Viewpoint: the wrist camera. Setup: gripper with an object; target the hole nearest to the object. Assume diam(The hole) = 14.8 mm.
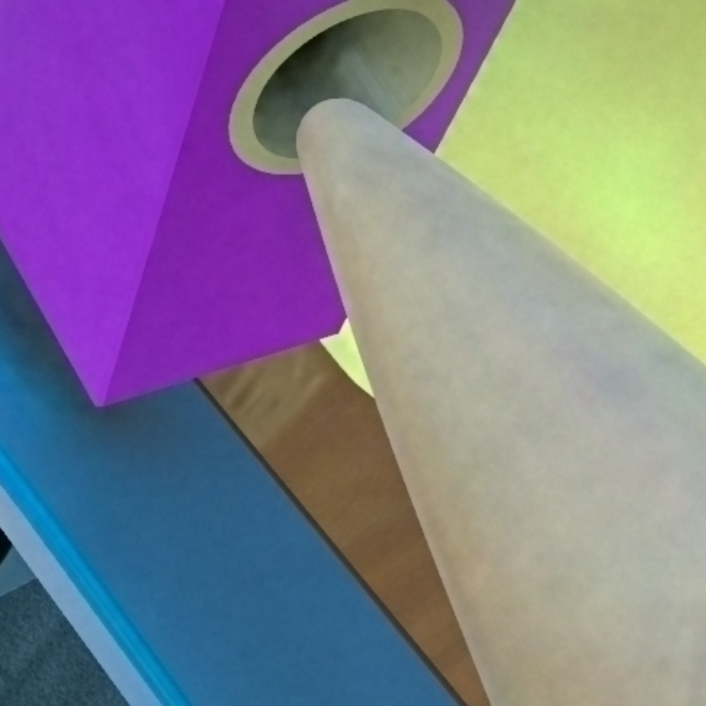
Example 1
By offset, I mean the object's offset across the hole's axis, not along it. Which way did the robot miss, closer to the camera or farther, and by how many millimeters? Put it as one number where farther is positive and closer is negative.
-8.9 mm

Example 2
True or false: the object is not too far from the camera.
True

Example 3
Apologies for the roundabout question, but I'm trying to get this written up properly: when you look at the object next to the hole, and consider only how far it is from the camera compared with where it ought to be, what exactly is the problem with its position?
It's too close to the camera

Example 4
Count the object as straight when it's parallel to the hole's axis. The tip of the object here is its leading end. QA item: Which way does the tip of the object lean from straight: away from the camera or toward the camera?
The tip leans 8° away from the camera.

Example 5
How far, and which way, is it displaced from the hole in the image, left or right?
2.5 mm left

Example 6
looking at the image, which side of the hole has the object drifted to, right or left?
left
